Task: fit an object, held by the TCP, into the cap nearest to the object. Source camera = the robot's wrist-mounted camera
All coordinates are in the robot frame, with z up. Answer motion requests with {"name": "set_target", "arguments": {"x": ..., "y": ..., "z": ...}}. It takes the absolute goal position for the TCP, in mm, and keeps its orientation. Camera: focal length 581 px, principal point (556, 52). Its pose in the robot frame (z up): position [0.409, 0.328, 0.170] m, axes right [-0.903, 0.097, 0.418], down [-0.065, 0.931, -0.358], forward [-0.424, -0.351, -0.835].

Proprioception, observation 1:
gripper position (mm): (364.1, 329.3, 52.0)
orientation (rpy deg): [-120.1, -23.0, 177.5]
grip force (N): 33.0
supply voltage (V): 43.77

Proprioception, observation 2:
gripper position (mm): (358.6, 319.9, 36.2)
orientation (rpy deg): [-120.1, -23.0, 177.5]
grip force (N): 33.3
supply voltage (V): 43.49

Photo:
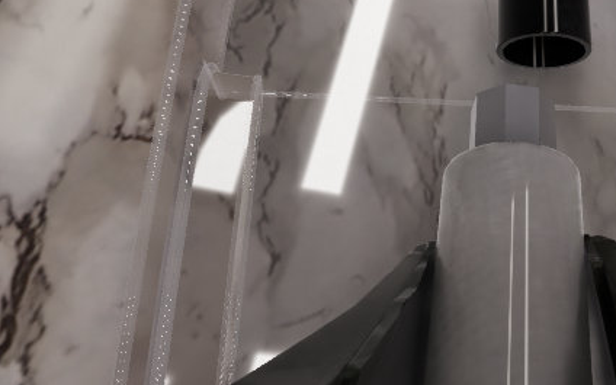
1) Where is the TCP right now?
(358.6, 319.9, 36.2)
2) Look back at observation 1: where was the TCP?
(364.1, 329.3, 52.0)
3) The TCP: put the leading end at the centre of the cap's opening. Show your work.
Now at (358.6, 319.9, 36.2)
Move by (-11.3, -16.7, -0.5)
x: 358.6 - 11.3 = 347.3
y: 319.9 - 16.7 = 303.2
z: 36.2 - 0.5 = 35.7
Final answer: {"name": "set_target", "arguments": {"x": 347.3, "y": 303.2, "z": 35.7}}
